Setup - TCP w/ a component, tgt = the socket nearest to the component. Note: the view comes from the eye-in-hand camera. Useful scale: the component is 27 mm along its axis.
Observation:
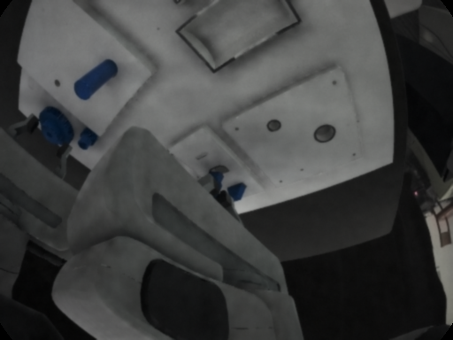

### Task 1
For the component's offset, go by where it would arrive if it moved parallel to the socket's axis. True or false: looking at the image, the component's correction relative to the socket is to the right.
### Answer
True
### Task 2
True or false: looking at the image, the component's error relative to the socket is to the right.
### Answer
False
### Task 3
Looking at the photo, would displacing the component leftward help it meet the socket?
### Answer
No
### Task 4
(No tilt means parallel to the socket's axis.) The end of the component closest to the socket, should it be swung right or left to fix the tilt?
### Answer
It should be swung left.
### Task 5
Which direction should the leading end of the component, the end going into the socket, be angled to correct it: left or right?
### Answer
left
